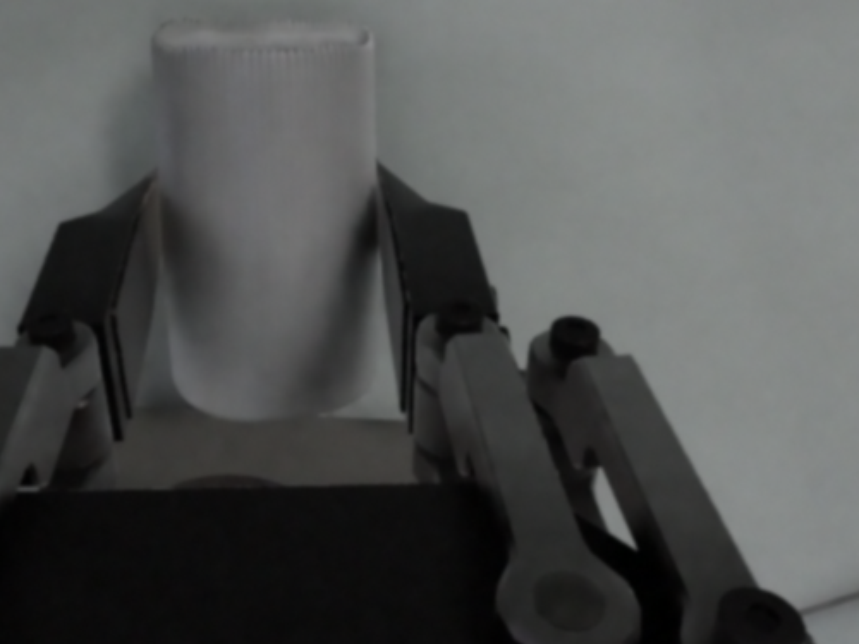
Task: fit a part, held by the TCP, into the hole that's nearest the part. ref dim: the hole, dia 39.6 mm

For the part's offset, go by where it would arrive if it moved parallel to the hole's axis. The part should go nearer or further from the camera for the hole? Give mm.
Nearer, 6.5 mm.
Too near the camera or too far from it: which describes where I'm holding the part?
Too far from it.
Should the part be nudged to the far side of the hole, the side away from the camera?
No
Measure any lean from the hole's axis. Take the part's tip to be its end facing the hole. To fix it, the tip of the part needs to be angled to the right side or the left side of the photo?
It needs to be angled to the left side.
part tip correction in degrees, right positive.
-6
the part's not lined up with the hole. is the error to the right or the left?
to the right
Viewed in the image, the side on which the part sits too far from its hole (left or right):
Right
